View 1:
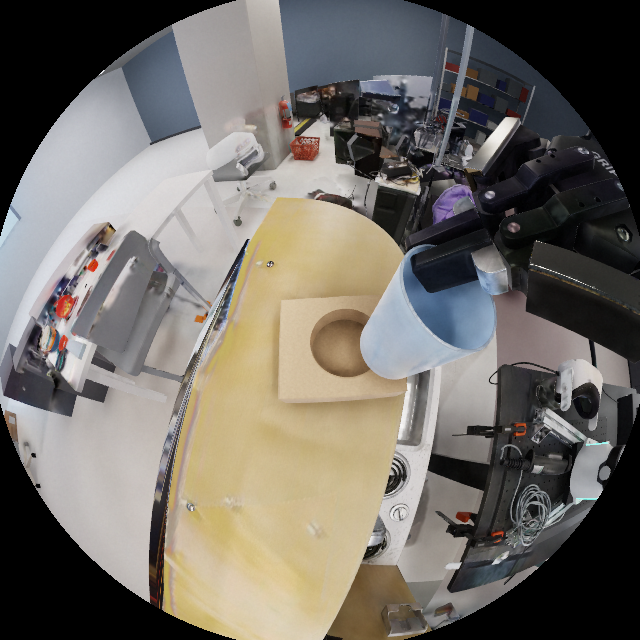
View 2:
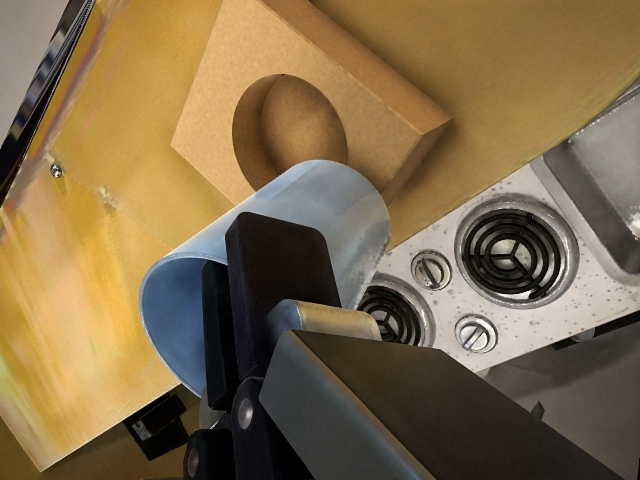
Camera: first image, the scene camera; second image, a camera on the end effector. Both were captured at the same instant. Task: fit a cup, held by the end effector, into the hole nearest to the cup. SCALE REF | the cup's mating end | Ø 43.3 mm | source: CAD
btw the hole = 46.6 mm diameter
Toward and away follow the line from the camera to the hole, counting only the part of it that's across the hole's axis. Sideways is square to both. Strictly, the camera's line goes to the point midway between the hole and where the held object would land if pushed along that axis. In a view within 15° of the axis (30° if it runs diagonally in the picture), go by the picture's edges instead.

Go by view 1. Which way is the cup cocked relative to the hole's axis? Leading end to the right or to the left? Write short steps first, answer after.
Leading end at (391, 346)
50 mm back along its center line: (435, 309)
If it were straight, that would be at (418, 307)
The difference has a component of 17.6 px to the right
At about 2.23 px/mm, that's 17.6 / 2.23 = 7.9 mm
Its rear end leans asin(7.9 / 50) = 9° that way, so its leading end points to the left
So: left
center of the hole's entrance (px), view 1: (346, 341)
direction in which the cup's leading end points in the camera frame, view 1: [-0.12, 0.42, 0.90]
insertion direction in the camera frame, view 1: [0.05, 0.44, 0.90]
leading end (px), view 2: (330, 218)
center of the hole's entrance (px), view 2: (286, 146)
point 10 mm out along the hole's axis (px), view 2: (268, 153)
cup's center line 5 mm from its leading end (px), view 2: (324, 225)
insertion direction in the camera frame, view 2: [0.52, -0.36, 0.77]
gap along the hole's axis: 4.0 mm
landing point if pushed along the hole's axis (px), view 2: (336, 214)
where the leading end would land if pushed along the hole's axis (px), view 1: (389, 348)

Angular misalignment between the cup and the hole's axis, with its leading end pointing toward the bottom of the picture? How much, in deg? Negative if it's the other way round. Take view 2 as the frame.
-9

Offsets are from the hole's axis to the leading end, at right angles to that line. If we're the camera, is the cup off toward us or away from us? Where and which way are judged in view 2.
toward us

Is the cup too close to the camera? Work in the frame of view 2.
Yes.
